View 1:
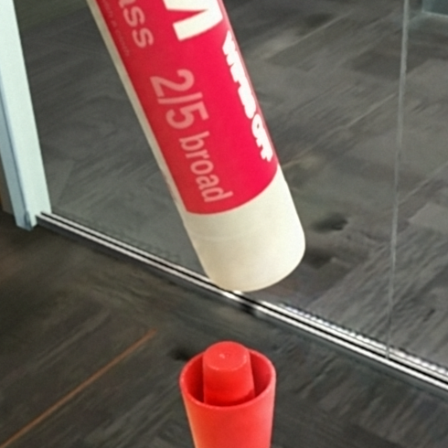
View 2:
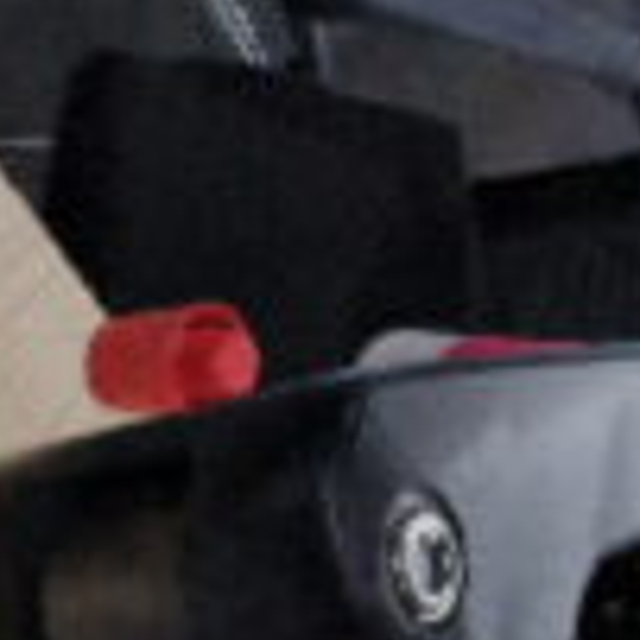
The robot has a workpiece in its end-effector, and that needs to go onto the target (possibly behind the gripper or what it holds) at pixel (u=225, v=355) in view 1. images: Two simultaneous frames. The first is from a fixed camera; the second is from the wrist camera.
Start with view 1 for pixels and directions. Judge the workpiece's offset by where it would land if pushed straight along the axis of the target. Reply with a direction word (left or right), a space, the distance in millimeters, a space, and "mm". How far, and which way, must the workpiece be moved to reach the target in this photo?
left 7 mm
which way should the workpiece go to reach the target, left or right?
left
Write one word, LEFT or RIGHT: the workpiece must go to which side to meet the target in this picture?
LEFT
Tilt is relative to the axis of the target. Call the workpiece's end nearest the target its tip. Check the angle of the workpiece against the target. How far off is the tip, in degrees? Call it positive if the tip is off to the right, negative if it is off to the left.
+15°
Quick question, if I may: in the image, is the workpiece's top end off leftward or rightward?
It is off 15° leftward.
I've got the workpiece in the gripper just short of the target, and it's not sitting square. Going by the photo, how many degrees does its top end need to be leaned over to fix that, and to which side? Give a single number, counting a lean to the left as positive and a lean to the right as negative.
-15°
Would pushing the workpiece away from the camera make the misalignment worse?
No
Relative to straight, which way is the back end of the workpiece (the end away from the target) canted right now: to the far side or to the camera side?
Camera side
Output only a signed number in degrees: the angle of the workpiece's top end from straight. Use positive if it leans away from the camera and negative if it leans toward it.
-7
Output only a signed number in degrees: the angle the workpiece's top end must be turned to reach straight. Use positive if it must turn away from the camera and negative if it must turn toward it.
7
